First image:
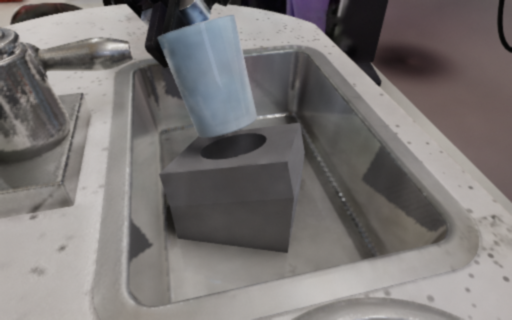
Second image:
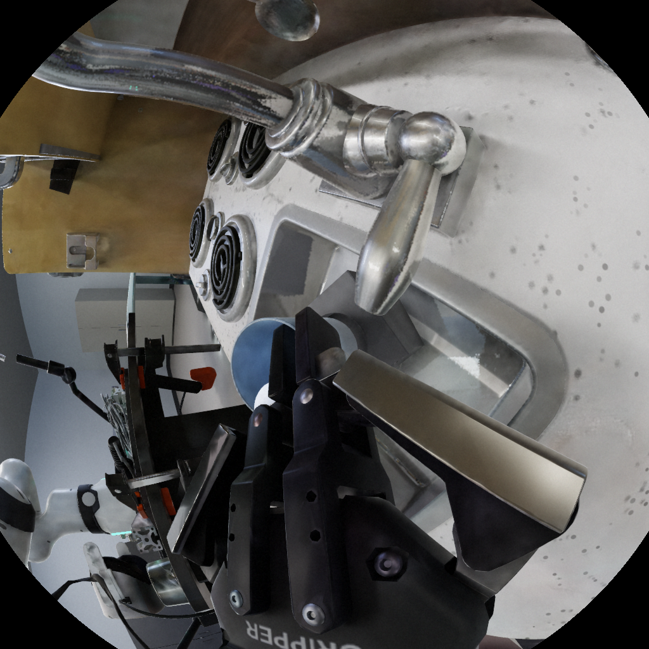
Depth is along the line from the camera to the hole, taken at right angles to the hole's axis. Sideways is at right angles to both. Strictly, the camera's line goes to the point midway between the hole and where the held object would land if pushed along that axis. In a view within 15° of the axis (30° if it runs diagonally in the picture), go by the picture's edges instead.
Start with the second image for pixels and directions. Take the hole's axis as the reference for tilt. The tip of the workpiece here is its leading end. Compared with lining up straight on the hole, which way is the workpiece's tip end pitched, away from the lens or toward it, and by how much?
Away from the lens, 5°
